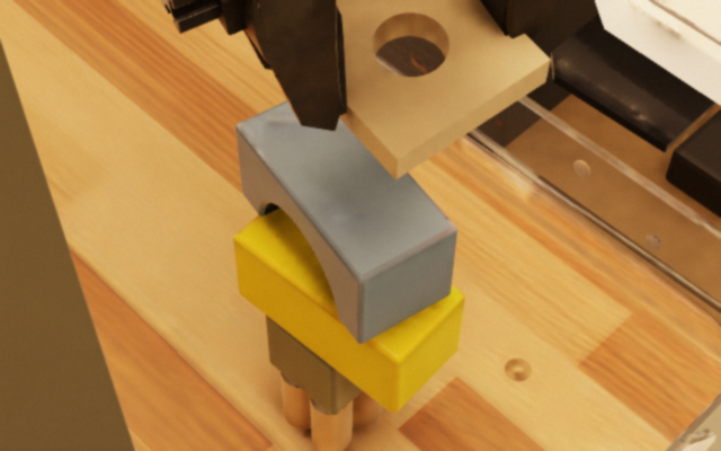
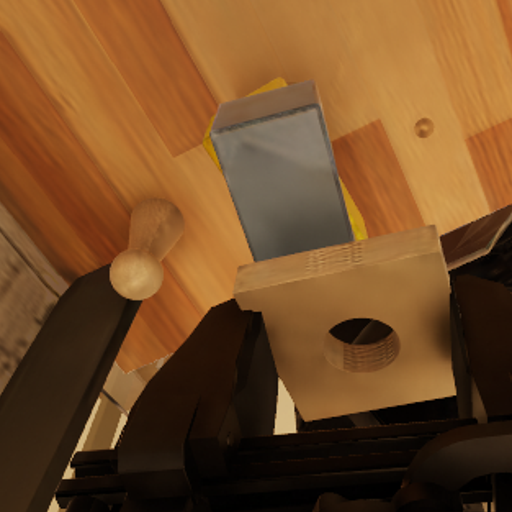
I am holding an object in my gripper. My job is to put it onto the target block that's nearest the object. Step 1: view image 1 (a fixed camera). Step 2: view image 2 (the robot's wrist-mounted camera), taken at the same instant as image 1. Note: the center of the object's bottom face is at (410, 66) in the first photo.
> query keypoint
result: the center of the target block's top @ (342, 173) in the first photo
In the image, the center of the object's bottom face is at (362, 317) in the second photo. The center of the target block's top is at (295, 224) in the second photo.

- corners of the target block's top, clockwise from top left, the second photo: (206, 132), (320, 102), (370, 302), (274, 325)
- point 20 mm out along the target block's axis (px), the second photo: (296, 258)
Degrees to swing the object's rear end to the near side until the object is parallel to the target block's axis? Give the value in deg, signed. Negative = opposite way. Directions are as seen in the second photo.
9
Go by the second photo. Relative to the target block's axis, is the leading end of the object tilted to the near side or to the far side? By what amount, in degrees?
9° to the near side
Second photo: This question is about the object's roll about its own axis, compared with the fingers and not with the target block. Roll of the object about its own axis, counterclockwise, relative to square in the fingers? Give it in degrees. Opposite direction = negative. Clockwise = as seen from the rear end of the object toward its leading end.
10
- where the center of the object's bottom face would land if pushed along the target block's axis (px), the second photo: (347, 242)
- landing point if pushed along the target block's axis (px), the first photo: (404, 176)
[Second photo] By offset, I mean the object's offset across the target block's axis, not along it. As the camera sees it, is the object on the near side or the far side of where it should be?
the far side
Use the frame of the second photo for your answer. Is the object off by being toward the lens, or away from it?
Away from the lens, 7 mm.
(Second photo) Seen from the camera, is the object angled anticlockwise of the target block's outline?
Yes
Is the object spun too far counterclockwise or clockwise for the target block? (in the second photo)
Counterclockwise
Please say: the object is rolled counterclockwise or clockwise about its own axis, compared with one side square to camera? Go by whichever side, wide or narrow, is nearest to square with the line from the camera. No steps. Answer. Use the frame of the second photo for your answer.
counterclockwise
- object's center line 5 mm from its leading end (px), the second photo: (362, 332)
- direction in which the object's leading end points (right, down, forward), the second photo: [0.00, -0.66, 0.75]
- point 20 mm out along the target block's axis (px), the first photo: (342, 120)
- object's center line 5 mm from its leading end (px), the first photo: (411, 53)
